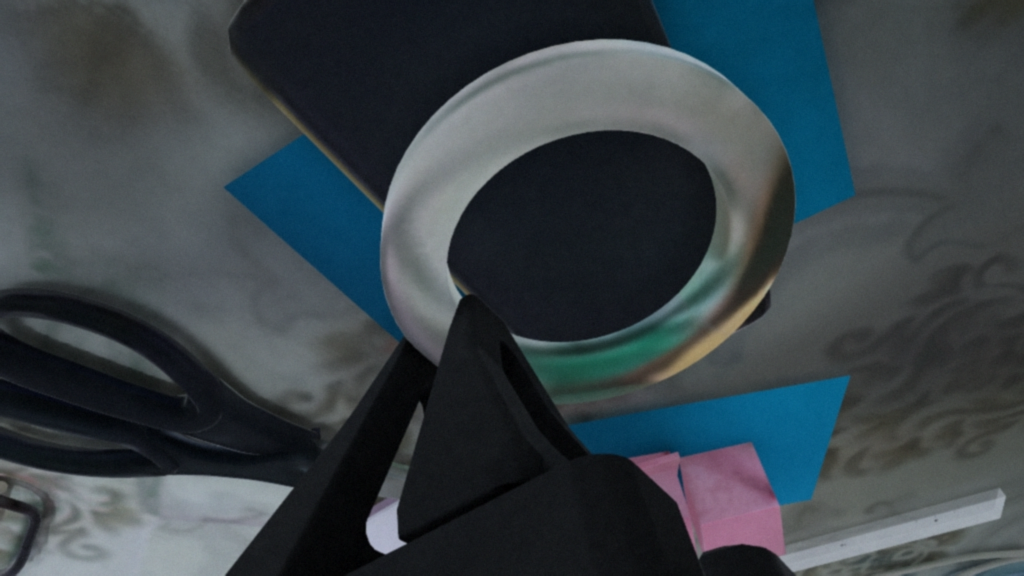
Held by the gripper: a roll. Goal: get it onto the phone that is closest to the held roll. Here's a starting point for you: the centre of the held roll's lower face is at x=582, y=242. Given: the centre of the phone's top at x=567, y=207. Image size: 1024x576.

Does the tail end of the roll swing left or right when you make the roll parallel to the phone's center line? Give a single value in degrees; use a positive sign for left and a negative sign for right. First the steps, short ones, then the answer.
Leading end at x=582, y=242
10 mm back along its center line: x=591, y=267
If it were straight, that would be at x=590, y=270
The difference has a component of 2.0 px right
At about 4.5 px/mm, that's 2.0 / 4.5 = 0.4 mm
Its tail end leans asin(0.4 / 10) = 2° that way, so its leading end points left
Answer: 2
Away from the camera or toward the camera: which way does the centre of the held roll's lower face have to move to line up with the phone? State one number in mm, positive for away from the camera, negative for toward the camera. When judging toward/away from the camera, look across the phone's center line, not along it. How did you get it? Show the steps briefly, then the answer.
Leading end at x=582, y=242, phone at x=567, y=207
Gap along the axis ≈ 23.8 mm
Pushed straight on, it lands at x=566, y=186
Its miss has a component of 20.6 px toward the camera
Scale that way ≈ 3.04 px/mm
Offset = 20.6 / 3.04 = 6.8 mm
Answer: 6.8
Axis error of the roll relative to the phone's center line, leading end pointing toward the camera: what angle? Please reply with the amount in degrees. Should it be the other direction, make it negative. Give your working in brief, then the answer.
If it were straight, the roll would be seen about 40° from end-on
It's seen about 37° from end-on
Its tail end leans 40 - 37 = 3° toward the camera, so its leading end points away from the camera
Answer: -3
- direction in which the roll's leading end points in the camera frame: [-0.12, -0.62, 0.78]
